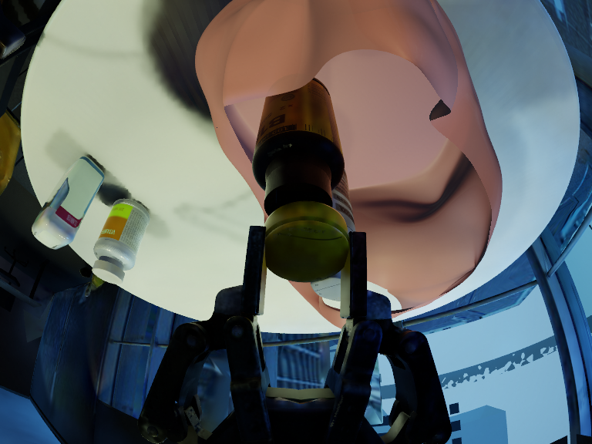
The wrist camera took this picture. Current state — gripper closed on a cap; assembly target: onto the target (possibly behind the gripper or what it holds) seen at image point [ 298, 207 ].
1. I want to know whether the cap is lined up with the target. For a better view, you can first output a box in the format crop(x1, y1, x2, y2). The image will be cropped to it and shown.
crop(240, 150, 390, 300)
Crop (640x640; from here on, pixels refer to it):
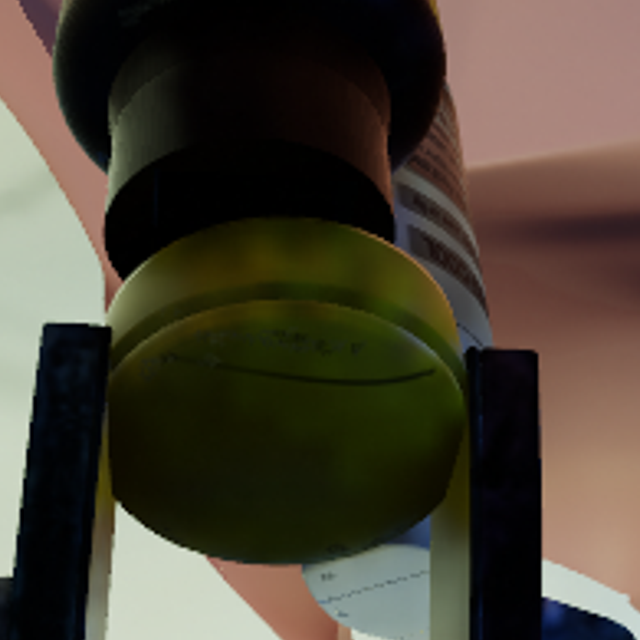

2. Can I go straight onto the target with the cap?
No. Swing the cap's tail end 12° to the far side, pivoting on its leading end. Shift the cap 3.2 mm left and 11.1 mm to the near side. Then guide it straight on.

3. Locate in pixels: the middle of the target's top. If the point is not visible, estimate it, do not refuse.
[249, 242]

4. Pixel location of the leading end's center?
[279, 360]

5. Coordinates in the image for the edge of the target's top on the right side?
[396, 241]

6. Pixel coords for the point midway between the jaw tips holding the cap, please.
[283, 353]

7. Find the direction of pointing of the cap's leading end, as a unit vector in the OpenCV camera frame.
[0.01, -0.66, 0.75]

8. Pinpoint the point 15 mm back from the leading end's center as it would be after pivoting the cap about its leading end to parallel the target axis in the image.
[281, 479]

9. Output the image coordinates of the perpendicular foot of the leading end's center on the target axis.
[249, 300]

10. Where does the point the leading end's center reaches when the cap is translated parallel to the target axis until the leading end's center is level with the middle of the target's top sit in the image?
[278, 304]
